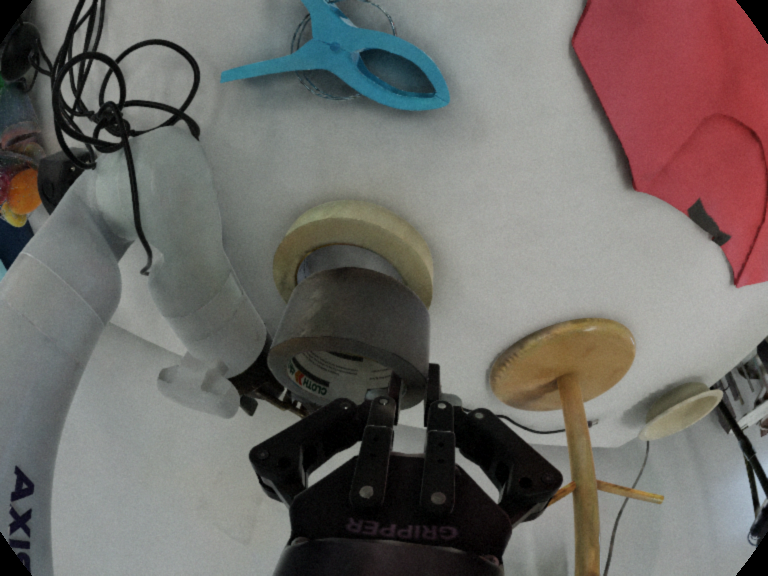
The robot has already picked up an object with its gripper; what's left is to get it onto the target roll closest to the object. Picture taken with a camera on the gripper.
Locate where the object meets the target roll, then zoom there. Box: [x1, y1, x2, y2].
[170, 130, 530, 490]
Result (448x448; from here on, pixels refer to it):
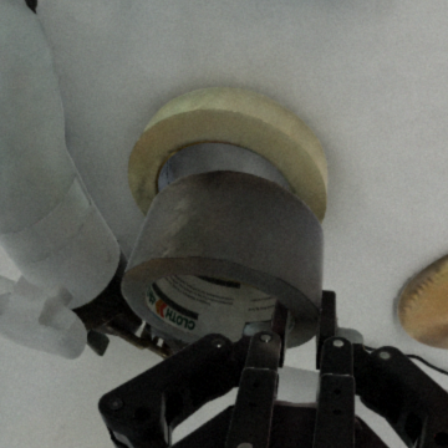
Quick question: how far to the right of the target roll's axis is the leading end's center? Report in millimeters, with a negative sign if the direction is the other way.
11.9
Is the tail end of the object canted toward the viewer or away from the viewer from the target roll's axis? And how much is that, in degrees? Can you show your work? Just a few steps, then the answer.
If it were straight, the object would be seen about 50° from end-on
It's seen about 53° from end-on
Its tail end leans 53 - 50 = 3° away from the viewer, so its leading end points toward the viewer
So: Away, 3°
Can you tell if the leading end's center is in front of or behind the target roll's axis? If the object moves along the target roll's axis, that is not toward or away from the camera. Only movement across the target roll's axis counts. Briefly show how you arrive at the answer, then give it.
Leading end at [234, 236], target roll at [223, 200]
Gap along the axis ≈ 11.6 mm
Pushed straight on, it lands at [238, 221]
Its miss has a component of 16.7 px away from the viewer
Scale that way ≈ 1.18 px/mm
Offset = 16.7 / 1.18 = 14.2 mm
So: Behind
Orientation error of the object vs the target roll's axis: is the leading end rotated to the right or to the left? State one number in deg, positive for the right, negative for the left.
-2
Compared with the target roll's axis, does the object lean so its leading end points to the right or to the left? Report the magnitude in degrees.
Left, 2°
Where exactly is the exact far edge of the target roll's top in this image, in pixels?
[208, 258]
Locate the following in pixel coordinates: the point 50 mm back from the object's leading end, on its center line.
[218, 314]
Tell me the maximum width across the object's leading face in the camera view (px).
178 px
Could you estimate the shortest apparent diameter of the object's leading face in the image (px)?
110 px
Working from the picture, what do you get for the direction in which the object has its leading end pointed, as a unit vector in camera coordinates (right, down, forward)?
[0.12, -0.72, 0.68]
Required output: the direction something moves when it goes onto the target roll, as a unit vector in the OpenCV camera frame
[0.14, -0.67, 0.73]
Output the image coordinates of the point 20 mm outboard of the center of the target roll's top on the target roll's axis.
[215, 225]
